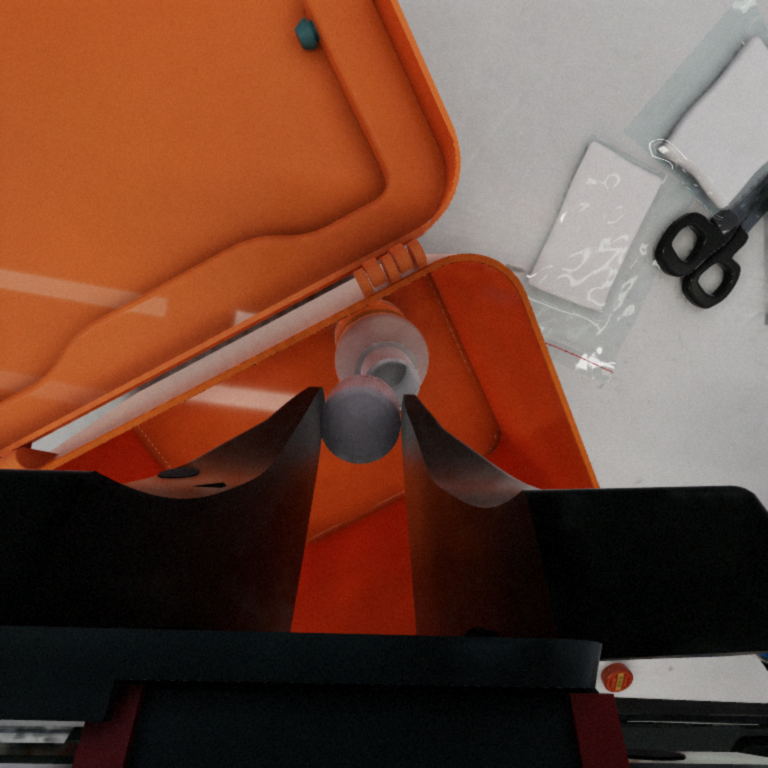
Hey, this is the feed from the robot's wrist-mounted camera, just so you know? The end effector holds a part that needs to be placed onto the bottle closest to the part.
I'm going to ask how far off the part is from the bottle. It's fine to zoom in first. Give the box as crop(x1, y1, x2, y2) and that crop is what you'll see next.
crop(250, 300, 480, 530)
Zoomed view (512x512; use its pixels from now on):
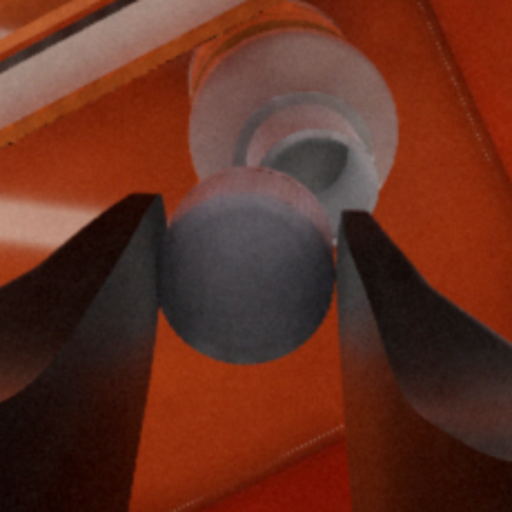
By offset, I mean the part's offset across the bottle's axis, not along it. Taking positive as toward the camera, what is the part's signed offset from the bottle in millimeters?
-3.0 mm
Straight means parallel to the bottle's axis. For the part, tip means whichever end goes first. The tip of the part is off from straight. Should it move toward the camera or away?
toward
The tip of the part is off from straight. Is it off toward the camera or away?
away
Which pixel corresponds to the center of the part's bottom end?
[250, 247]
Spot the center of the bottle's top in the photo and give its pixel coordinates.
[316, 190]
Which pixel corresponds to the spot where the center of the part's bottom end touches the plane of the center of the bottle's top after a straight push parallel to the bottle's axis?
[246, 225]
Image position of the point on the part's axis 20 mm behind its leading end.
[244, 281]
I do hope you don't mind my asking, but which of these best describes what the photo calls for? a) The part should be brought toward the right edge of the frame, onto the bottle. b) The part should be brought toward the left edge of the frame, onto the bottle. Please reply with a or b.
a
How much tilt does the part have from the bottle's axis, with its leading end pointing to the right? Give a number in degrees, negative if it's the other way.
+4
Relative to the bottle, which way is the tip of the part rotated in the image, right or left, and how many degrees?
Right, 4 degrees
